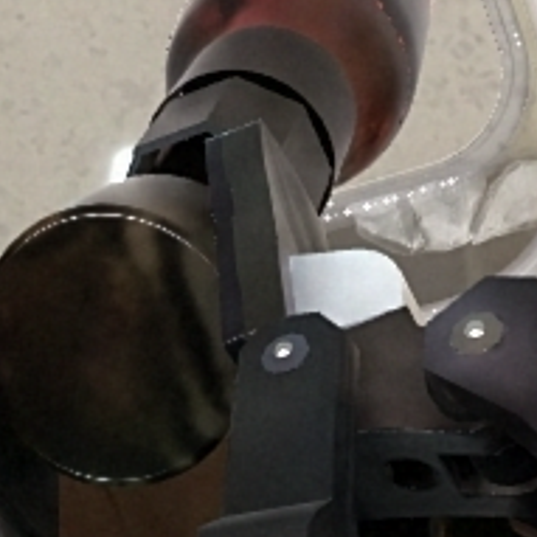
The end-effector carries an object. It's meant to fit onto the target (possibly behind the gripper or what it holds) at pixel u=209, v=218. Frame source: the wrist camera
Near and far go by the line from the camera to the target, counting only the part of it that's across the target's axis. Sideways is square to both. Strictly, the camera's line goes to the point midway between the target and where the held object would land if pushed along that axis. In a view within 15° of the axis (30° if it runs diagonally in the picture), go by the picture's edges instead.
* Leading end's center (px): [160, 303]
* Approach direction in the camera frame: [0.26, -0.34, 0.90]
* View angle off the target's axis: 24.9°
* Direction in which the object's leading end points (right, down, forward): [0.26, -0.13, 0.96]
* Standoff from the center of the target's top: 18 mm
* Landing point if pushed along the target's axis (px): [189, 250]
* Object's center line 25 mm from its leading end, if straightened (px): [110, 393]
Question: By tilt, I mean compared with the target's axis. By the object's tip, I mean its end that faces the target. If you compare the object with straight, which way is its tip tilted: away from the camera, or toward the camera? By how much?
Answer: Away from the camera, 11.2 degrees
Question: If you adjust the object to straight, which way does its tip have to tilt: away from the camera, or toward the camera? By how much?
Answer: Toward the camera, 11.2 degrees
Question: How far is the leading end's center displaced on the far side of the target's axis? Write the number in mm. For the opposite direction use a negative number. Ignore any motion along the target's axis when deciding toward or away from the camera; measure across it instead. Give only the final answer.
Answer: +6
